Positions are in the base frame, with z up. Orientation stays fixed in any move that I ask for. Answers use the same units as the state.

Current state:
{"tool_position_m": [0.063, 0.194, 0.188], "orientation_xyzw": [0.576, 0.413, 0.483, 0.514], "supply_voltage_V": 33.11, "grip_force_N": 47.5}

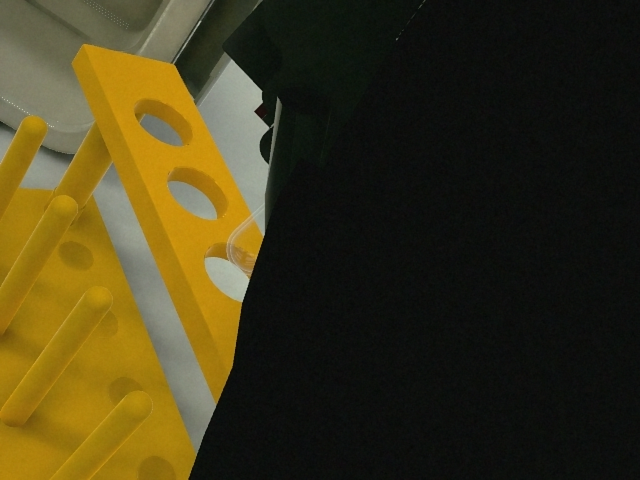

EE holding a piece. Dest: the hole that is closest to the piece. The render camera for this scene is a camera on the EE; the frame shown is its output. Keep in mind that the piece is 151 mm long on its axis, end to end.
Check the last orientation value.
[0.576, 0.413, 0.483, 0.514]
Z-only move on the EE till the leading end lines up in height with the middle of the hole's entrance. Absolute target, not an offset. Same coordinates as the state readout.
[0.063, 0.194, 0.178]
